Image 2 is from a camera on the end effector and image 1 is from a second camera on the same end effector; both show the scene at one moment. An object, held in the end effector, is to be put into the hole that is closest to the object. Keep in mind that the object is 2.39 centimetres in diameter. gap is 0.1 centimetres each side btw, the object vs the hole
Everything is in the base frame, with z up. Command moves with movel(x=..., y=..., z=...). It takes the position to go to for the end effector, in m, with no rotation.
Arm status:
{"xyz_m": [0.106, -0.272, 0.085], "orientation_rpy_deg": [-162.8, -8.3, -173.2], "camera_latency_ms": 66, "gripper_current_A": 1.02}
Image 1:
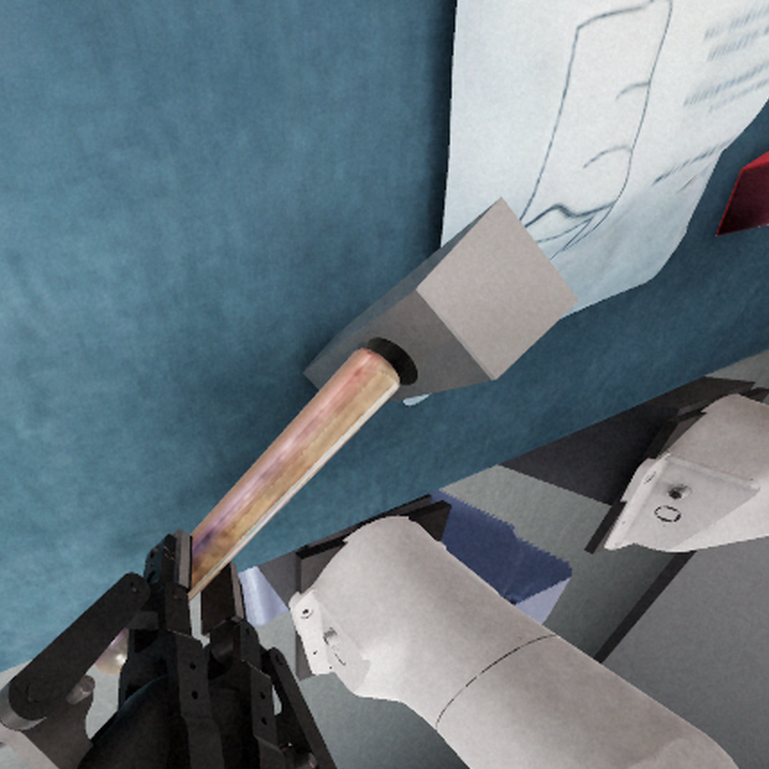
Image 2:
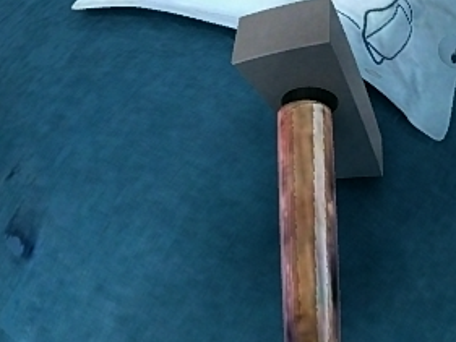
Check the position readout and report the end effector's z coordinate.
0.085
